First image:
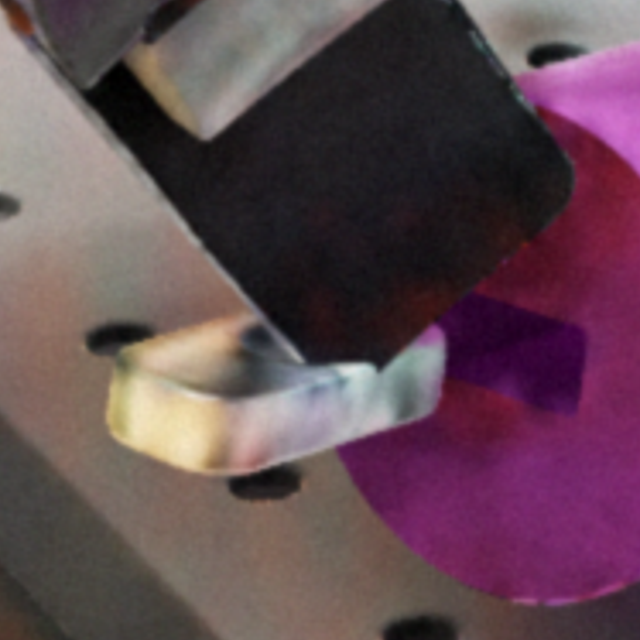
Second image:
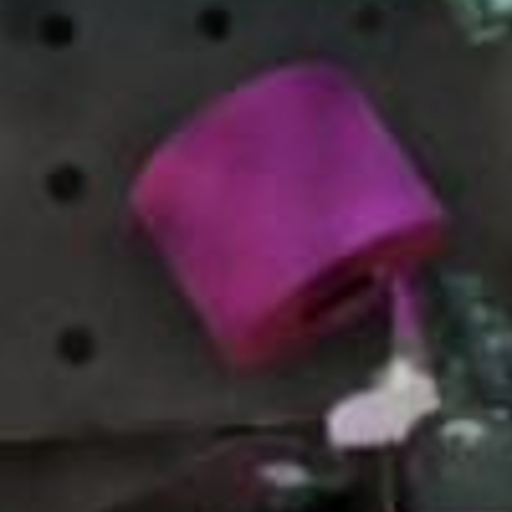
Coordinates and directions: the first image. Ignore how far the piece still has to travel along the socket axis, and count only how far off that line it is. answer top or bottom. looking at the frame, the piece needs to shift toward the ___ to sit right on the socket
bottom
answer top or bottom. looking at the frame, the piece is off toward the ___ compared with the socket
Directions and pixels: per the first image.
top
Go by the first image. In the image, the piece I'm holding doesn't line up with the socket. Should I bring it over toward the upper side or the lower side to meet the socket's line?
lower
